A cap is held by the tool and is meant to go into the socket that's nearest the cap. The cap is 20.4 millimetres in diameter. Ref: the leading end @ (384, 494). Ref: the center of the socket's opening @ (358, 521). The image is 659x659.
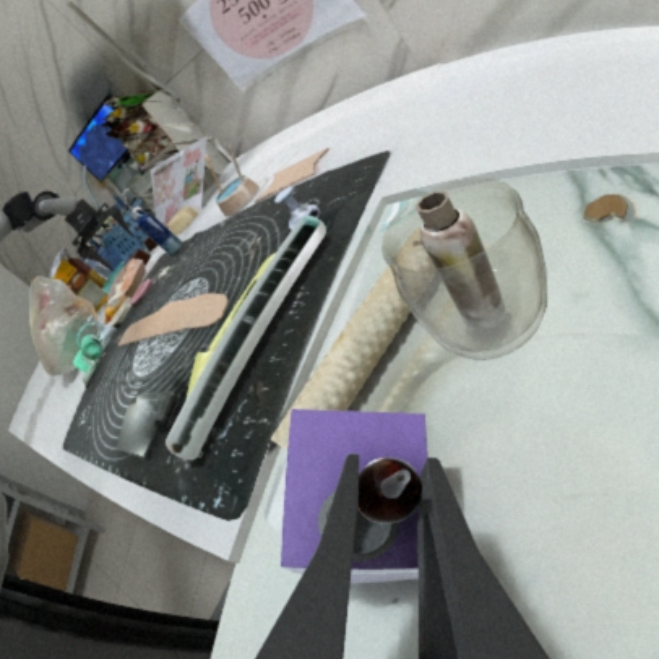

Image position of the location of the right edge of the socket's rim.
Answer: (391, 522)

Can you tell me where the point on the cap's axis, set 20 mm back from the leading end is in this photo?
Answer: (391, 487)

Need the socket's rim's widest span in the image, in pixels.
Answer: 66

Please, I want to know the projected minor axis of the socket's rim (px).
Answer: 63

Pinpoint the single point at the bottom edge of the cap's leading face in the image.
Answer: (384, 524)

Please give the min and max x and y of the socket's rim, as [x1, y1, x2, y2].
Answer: [326, 490, 391, 553]

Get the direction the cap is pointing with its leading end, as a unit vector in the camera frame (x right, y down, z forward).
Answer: [-0.09, 0.33, 0.94]

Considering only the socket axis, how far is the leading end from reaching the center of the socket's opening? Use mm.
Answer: Unclear when looking along the axis: about 0 to 12 mm. A side view would settle it.

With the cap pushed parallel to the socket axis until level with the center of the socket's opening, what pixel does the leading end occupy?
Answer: (382, 498)

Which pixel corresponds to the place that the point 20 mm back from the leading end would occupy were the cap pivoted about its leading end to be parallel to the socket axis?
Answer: (392, 477)

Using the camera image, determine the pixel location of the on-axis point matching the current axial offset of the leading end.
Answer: (359, 518)

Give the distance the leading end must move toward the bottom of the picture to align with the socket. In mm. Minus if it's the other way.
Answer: 9

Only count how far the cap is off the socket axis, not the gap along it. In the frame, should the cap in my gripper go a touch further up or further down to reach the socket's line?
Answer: down

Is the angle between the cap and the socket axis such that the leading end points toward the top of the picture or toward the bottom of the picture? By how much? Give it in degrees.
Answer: 9° up

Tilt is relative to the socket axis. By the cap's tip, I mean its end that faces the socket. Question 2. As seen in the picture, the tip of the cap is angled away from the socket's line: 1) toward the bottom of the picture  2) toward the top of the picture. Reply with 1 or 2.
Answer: 2
